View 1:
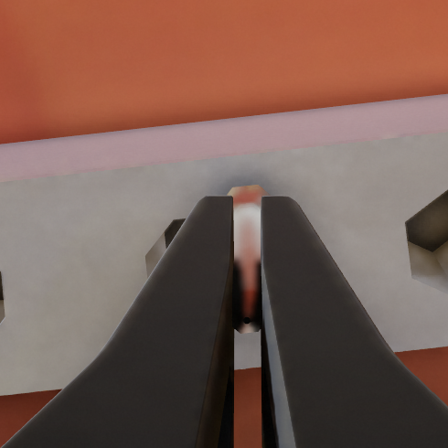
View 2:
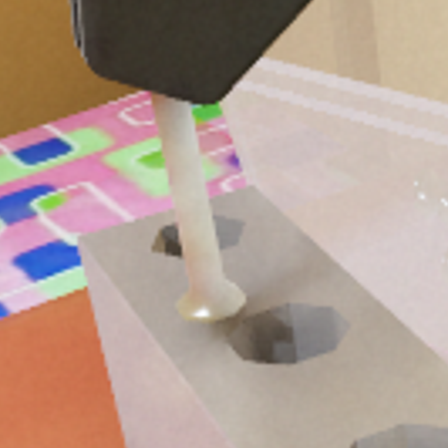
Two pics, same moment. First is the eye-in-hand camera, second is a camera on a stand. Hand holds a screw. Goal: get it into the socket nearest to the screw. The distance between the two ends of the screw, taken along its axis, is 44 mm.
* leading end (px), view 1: [248, 215]
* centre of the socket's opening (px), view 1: [201, 273]
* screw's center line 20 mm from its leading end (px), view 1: [248, 254]
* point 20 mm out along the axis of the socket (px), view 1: [192, 321]
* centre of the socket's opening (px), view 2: [288, 333]
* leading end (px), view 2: [213, 312]
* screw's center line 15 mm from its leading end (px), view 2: [188, 191]
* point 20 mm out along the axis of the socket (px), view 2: [262, 169]
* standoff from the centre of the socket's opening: 2.0 mm
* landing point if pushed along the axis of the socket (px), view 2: [216, 327]
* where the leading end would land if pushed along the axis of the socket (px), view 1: [248, 212]
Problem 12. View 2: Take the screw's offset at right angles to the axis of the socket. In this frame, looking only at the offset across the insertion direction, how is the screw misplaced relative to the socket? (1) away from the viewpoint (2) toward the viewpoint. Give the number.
1
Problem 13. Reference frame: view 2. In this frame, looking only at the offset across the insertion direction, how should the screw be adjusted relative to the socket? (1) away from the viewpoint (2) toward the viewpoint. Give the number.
2
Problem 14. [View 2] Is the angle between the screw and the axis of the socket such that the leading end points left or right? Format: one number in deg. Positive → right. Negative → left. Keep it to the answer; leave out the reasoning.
0
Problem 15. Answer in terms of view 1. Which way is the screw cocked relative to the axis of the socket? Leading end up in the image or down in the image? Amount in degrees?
0 degrees
